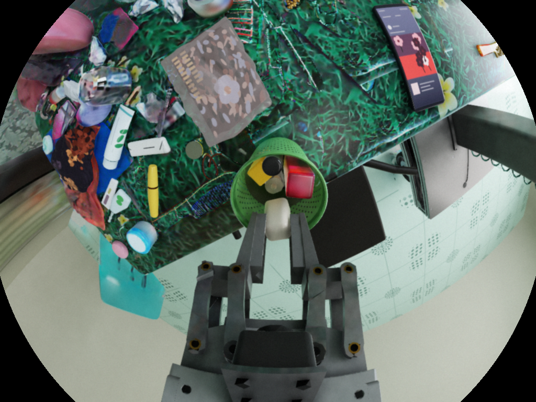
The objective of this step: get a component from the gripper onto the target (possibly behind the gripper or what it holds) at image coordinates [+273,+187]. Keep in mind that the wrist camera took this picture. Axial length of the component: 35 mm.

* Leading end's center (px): (277, 206)
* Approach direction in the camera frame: [0.05, -0.46, 0.89]
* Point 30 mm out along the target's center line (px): (273, 199)
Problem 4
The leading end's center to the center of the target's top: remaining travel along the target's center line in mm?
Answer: Unclear from this far: probably 29 to 51 mm. A closer look would help.
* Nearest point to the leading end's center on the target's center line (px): (272, 203)
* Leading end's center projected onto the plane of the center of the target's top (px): (277, 191)
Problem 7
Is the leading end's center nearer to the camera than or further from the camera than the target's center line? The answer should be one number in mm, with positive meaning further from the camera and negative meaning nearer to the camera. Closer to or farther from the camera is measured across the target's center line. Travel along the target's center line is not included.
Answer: 3.8
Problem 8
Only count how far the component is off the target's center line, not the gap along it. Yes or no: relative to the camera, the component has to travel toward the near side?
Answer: Yes
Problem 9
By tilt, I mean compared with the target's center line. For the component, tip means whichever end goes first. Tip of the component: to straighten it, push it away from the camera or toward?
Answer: Away
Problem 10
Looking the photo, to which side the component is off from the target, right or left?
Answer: Right
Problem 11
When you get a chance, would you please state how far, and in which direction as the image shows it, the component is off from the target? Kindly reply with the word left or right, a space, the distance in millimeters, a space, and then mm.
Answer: right 4.7 mm
